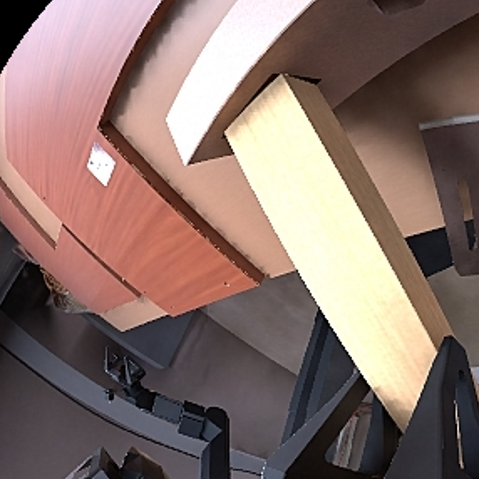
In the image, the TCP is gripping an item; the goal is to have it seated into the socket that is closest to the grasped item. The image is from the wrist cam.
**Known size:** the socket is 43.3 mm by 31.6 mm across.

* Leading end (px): [269, 106]
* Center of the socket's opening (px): [269, 107]
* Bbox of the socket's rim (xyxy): [220, 73, 322, 138]
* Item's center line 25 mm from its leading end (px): [293, 149]

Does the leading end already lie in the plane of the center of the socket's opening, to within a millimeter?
Yes
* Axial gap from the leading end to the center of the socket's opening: 0.6 mm

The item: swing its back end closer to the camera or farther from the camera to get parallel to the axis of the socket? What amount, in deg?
1 degree farther

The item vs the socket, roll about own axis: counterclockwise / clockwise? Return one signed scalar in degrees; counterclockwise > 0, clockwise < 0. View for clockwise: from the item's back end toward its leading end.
-9

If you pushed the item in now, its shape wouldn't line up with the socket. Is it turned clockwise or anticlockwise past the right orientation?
It's turned clockwise past it.

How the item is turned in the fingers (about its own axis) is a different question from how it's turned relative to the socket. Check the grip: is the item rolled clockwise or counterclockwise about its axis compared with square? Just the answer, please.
Clockwise

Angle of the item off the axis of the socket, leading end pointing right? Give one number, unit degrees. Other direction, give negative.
0
